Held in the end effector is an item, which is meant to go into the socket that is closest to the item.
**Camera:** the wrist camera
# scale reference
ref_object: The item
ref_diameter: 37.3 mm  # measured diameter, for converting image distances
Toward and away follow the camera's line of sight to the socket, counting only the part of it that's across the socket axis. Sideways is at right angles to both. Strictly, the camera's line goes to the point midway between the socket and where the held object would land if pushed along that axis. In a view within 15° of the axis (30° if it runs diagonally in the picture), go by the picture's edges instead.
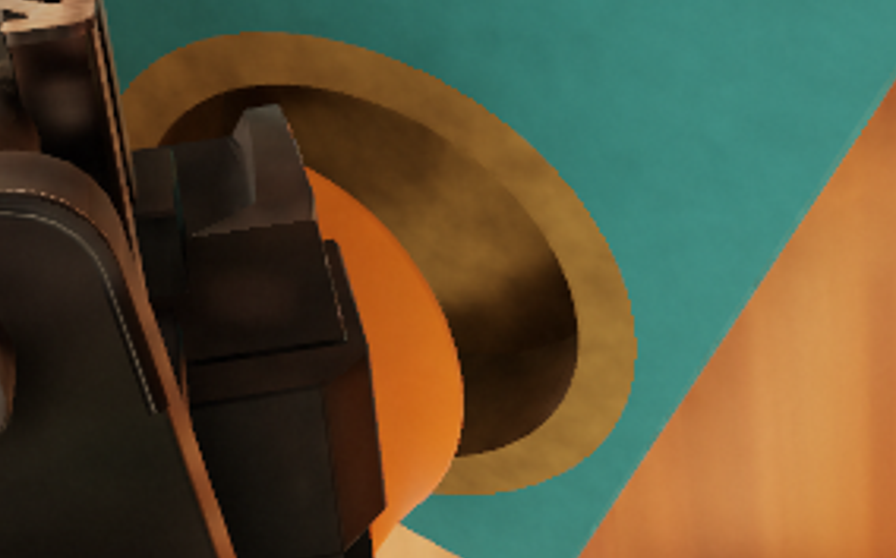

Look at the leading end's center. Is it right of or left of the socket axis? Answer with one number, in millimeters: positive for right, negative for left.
-2.5
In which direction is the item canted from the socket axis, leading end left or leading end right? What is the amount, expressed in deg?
11° right
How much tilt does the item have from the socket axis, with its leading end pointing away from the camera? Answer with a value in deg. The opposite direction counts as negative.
7
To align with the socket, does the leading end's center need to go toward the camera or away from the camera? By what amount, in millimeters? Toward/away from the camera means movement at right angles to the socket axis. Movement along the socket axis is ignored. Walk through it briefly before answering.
Leading end at (279, 339), socket at (351, 284)
Gap along the axis ≈ 6.9 mm
Pushed straight in, it lands at (315, 288)
Its miss has a component of 24.2 px away from the camera
Scale that way ≈ 7.32 px/mm
Offset = 24.2 / 7.32 = 3.3 mm
Answer: 3.3 mm toward
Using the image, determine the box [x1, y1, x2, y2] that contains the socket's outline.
[145, 85, 576, 457]
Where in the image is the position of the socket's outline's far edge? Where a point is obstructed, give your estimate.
(271, 399)
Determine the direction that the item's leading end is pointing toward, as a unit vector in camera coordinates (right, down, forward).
[0.54, -0.45, 0.72]
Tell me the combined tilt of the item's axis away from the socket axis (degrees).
13
